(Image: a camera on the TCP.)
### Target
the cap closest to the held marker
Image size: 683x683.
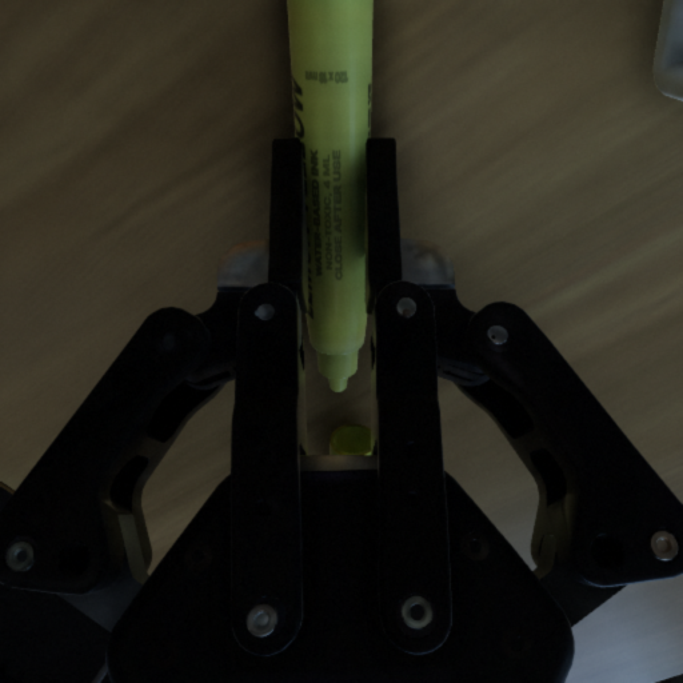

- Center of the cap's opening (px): (353, 439)
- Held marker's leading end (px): (338, 391)
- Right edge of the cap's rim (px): (372, 439)
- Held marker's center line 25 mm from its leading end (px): (336, 323)
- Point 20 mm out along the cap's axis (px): (352, 392)
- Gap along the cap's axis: 20.4 mm
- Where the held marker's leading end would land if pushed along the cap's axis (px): (339, 440)
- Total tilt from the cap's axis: 1°
